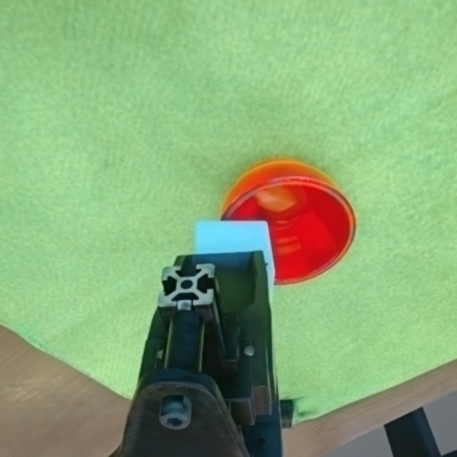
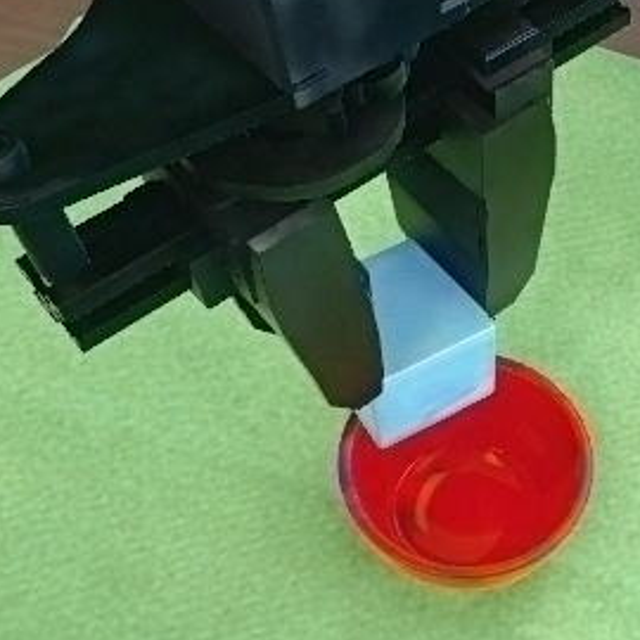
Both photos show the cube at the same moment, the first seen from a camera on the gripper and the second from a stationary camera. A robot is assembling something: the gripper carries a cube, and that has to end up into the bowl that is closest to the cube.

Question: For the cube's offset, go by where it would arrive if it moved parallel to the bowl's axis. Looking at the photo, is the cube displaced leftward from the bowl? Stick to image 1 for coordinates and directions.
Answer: Yes

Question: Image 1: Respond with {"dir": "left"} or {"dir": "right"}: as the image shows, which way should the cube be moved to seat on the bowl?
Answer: {"dir": "right"}

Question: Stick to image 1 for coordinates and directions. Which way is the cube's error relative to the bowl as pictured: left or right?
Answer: Left
